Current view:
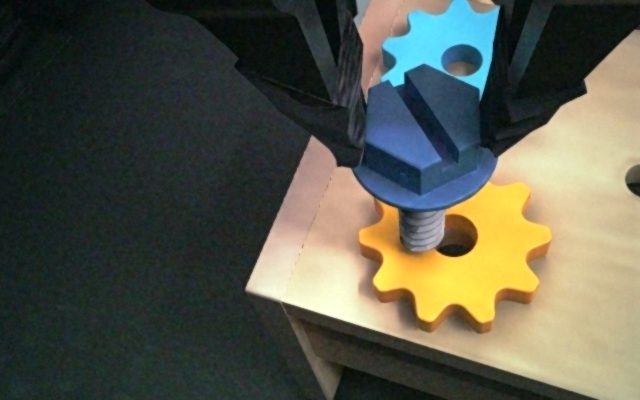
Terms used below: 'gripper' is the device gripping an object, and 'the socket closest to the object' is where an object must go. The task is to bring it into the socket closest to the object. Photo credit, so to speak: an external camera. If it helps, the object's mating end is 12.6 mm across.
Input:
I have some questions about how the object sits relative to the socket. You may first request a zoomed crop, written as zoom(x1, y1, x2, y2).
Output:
zoom(300, 100, 510, 310)
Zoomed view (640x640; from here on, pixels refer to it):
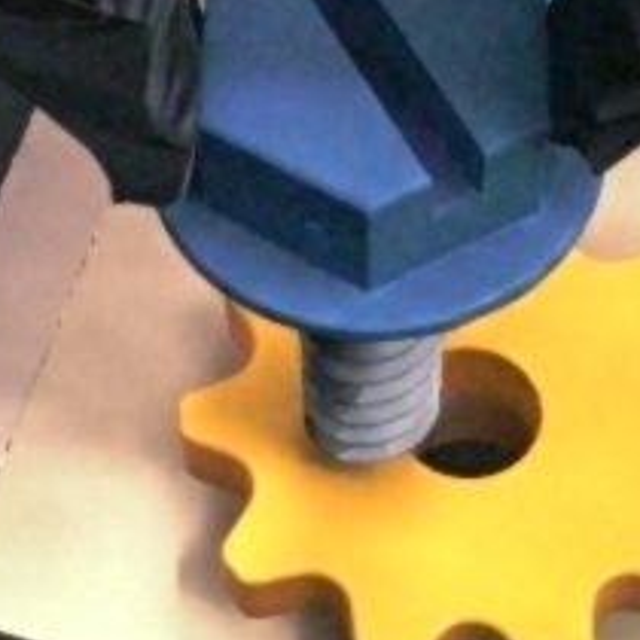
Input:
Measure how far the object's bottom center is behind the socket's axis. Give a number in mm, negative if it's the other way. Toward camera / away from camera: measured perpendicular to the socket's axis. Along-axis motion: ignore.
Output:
-1.6
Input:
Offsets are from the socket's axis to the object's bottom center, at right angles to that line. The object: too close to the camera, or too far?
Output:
Too close
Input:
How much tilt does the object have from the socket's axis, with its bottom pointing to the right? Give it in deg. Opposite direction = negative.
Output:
-1
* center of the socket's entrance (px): [467, 412]
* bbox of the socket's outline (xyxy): [394, 347, 540, 478]
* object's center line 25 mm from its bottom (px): [364, 284]
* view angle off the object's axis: 26°
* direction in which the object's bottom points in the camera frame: [0.12, 0.48, 0.87]
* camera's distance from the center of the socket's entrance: 21.5 cm
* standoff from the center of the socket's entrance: 1.8 mm
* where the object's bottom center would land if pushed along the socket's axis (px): [364, 425]
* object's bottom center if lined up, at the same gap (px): [467, 403]
